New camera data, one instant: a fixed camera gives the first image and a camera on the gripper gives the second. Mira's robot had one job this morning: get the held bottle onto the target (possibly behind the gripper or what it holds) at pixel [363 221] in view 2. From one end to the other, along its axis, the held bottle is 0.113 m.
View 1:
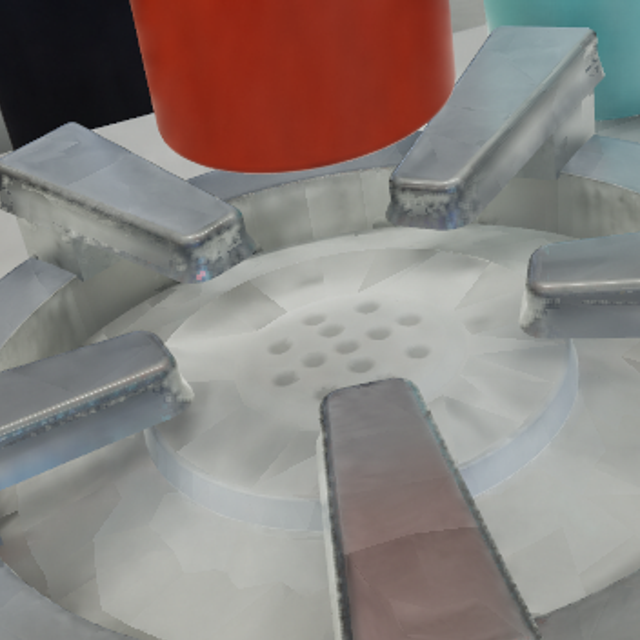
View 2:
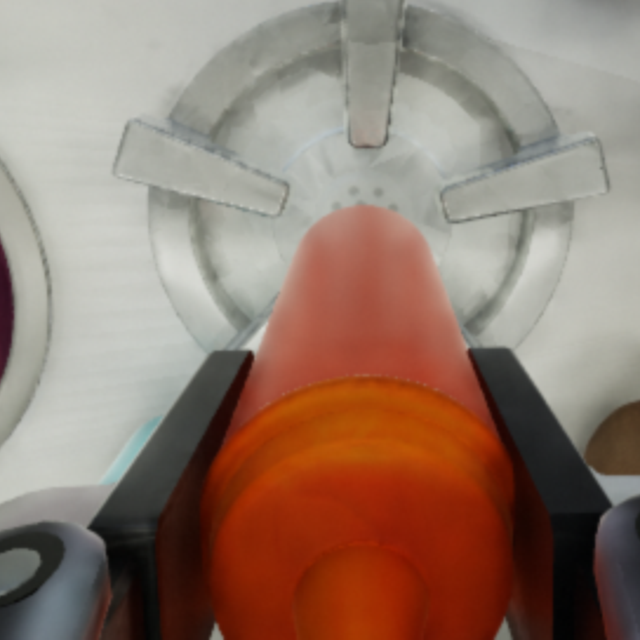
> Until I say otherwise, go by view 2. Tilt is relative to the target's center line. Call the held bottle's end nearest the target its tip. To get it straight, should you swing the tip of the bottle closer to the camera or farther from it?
closer
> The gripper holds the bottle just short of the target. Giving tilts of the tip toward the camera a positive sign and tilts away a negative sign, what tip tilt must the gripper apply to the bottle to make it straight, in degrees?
+2°
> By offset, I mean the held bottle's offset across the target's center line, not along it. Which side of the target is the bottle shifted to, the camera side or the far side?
The far side, 5.0 mm.
